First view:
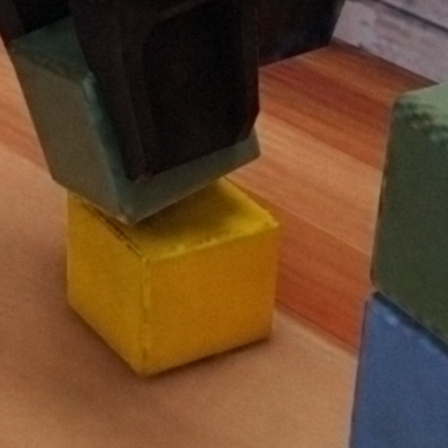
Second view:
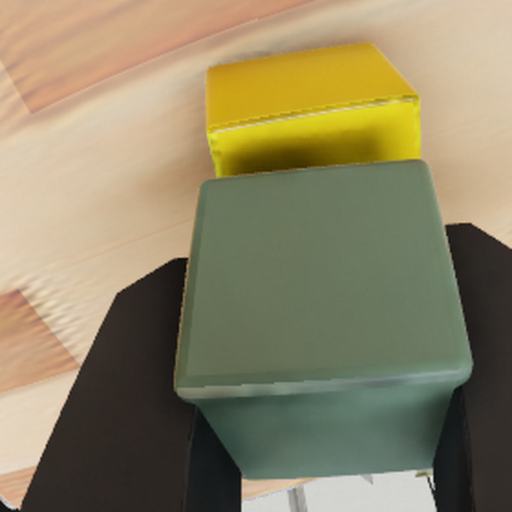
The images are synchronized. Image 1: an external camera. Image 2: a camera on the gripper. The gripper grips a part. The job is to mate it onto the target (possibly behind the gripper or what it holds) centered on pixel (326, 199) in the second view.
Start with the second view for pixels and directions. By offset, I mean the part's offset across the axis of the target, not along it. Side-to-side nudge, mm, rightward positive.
2.1 mm

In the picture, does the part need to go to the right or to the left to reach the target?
It needs to go to the right.

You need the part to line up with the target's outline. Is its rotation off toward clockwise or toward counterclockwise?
It's off toward counterclockwise.

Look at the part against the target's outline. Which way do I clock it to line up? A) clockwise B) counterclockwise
A

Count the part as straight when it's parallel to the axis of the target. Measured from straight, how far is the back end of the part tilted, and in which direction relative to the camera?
12°, away from the camera

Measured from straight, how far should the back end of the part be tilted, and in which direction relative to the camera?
12°, toward the camera

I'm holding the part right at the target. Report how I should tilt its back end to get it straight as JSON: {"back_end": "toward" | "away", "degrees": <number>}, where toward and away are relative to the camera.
{"back_end": "toward", "degrees": 12}

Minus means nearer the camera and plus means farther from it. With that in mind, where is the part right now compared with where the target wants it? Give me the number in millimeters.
+2.3 mm

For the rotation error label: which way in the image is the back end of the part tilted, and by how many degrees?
Left, 11°
